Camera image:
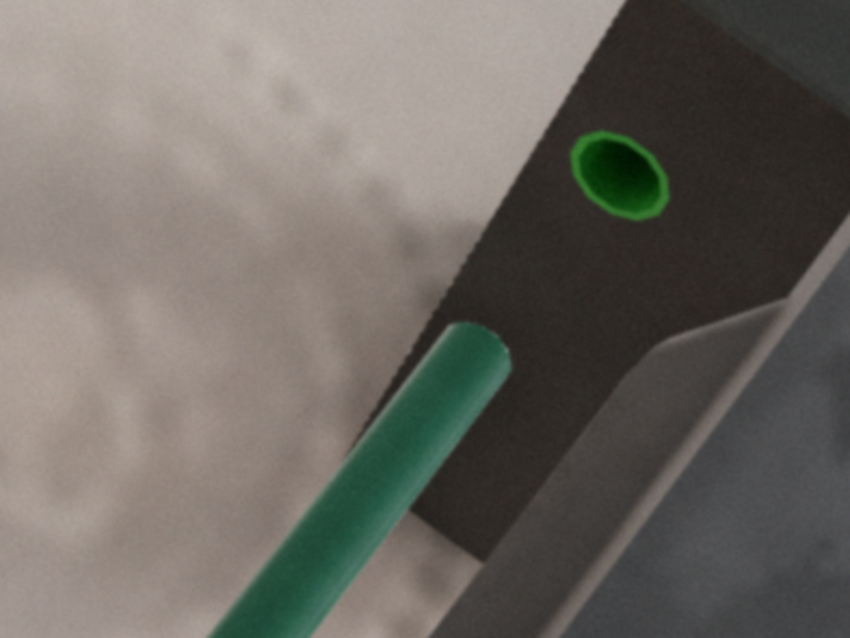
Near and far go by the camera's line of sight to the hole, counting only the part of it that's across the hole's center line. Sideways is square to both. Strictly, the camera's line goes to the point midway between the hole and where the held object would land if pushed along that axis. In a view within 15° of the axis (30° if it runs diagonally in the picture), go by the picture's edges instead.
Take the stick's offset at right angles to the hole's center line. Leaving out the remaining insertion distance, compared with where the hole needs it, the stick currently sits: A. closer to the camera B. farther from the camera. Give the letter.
B

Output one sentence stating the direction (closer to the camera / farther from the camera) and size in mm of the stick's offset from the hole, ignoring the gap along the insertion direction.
The stick is 2.4 mm farther from the camera.

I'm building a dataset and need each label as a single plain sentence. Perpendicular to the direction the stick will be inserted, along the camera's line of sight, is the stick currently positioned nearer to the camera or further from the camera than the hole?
It is positioned further from the camera.
